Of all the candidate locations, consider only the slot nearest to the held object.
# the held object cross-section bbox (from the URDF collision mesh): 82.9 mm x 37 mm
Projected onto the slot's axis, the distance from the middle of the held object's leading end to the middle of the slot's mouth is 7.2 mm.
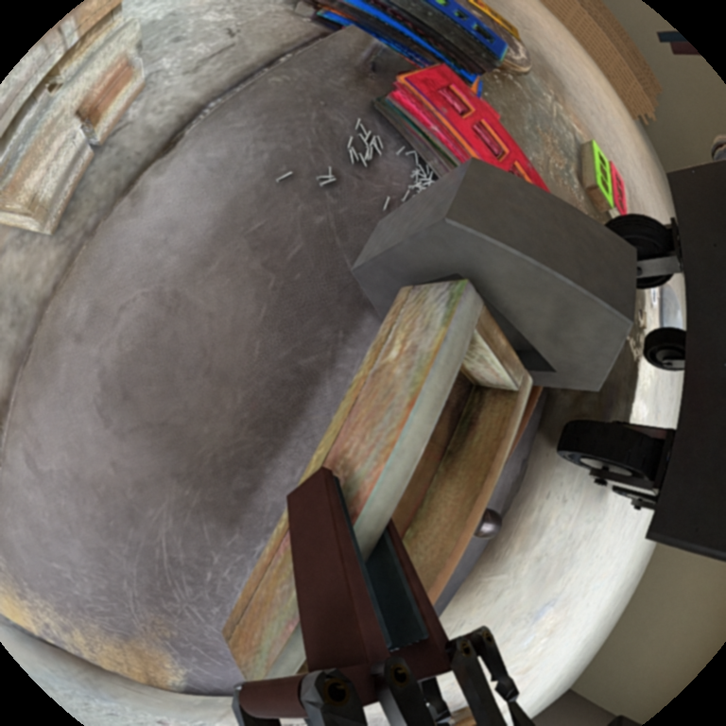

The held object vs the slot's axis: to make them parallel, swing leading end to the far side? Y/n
No
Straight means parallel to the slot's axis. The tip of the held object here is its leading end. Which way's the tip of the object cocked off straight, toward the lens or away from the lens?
Away
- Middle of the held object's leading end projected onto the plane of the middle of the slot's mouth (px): (481, 325)
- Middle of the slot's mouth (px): (486, 332)
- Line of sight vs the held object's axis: 63°
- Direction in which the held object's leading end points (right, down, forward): [0.45, -0.86, 0.25]
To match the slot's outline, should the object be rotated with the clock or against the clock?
against
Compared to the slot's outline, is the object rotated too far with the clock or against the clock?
with
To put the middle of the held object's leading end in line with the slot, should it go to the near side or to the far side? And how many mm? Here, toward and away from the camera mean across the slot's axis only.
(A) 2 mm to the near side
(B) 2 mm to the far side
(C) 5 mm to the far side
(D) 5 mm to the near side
C
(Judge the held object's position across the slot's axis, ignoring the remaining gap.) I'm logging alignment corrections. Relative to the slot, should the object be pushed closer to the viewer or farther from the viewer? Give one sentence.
It should be pushed farther from the viewer.
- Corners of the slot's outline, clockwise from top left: (402, 289), (457, 272), (557, 372), (502, 369)
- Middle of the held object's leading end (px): (476, 338)
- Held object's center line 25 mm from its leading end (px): (459, 382)
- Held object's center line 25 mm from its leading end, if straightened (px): (458, 383)
